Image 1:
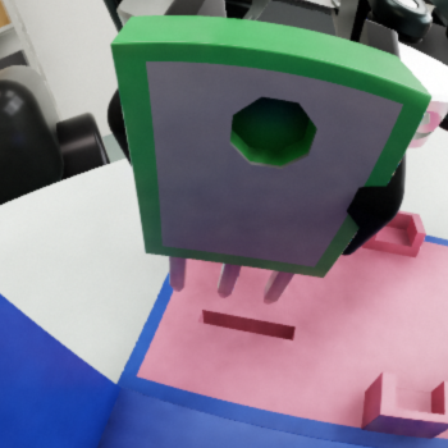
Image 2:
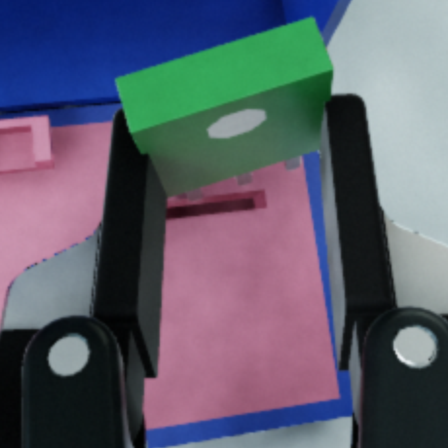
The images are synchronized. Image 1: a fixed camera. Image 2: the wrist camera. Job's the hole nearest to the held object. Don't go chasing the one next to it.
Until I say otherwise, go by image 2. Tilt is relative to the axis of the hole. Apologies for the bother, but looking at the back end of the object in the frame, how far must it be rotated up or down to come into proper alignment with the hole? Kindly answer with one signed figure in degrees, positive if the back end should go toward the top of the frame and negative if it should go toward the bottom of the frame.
-8°
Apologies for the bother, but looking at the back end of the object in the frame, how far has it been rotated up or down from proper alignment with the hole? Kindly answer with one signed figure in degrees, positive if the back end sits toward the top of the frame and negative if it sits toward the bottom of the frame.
+8°
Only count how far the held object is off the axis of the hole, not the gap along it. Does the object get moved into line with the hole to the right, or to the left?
left
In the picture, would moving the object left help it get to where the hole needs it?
Yes
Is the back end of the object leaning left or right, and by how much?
Left, 13°
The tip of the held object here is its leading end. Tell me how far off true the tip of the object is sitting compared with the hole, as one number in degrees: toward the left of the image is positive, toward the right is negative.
-13°
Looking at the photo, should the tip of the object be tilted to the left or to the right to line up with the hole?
To the left.
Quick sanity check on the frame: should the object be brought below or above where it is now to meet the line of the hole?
Below
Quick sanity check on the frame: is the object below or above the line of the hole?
Above
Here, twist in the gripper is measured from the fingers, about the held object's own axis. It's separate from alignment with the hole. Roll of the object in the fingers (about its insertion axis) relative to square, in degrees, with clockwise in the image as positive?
-16°
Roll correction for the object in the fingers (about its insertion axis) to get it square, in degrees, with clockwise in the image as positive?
16°
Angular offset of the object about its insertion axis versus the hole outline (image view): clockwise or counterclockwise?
counterclockwise
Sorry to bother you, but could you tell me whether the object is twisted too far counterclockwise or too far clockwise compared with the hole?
Counterclockwise
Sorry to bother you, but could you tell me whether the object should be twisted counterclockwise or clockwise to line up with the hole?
Clockwise
